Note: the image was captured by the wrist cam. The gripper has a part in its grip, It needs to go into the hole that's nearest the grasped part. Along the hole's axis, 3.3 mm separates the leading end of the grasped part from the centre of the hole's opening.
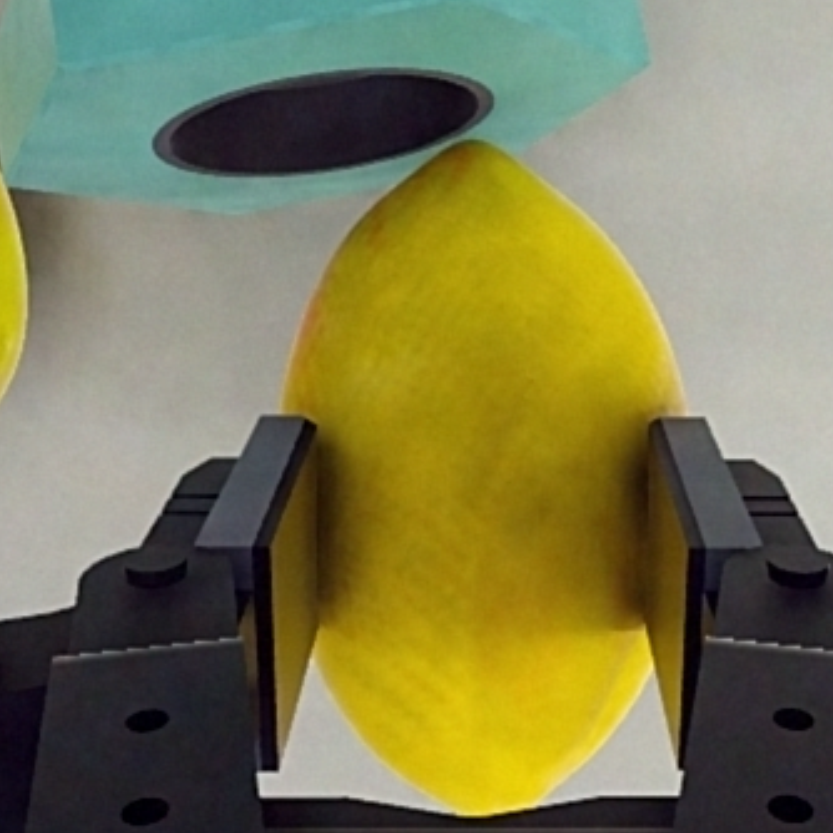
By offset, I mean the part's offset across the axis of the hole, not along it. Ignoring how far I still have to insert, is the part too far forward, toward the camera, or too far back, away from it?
It's too far back.
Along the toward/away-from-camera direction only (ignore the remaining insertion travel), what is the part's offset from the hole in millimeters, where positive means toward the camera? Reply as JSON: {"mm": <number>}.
{"mm": -2.9}
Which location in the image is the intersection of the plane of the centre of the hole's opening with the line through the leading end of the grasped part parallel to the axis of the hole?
(466, 112)
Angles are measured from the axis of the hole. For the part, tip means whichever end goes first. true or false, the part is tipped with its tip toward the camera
true
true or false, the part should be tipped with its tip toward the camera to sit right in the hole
false
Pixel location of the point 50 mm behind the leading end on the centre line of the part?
(485, 558)
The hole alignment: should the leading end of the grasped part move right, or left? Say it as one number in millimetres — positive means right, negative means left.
-16.4
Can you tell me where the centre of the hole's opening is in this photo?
(327, 128)
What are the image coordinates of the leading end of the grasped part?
(470, 139)
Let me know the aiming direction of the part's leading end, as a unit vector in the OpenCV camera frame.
[-0.03, -1.00, -0.02]
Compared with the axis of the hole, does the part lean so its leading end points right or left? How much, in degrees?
right, 7.8°
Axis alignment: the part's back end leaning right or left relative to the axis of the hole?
left
